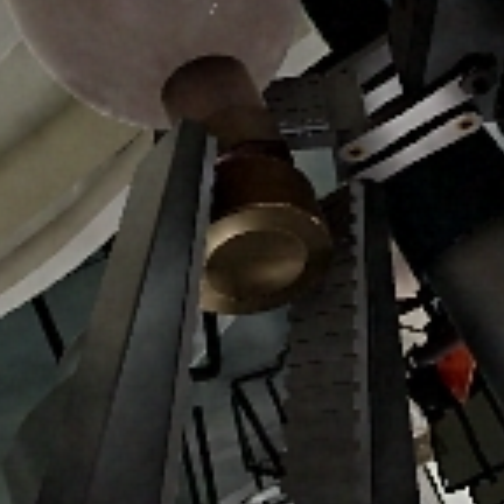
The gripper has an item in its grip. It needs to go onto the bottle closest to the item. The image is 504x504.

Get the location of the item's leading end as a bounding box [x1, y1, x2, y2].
[170, 153, 315, 261]
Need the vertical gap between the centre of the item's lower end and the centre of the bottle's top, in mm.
9.3
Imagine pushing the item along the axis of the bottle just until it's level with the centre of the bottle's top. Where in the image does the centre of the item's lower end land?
x=230, y=175
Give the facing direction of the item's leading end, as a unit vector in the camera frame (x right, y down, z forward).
[-0.24, -0.58, 0.78]
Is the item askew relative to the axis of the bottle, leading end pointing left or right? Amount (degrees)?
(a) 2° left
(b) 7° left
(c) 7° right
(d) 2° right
c
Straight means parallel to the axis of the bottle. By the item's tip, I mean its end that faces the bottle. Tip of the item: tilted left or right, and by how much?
Right by 7°
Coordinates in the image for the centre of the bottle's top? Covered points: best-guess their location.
x=244, y=175
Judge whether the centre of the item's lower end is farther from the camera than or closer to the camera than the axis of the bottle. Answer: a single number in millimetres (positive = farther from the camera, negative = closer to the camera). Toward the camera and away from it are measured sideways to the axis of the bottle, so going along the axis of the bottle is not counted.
-2.0
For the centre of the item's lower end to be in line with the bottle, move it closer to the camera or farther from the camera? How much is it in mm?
2.0 mm farther
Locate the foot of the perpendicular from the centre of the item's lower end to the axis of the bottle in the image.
x=259, y=210
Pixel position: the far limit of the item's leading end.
x=261, y=256
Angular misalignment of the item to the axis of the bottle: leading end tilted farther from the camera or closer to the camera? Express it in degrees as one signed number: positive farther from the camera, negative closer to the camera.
17
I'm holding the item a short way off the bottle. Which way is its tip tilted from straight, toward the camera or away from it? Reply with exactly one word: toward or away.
away
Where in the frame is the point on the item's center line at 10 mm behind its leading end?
x=252, y=247
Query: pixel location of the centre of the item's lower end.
x=244, y=211
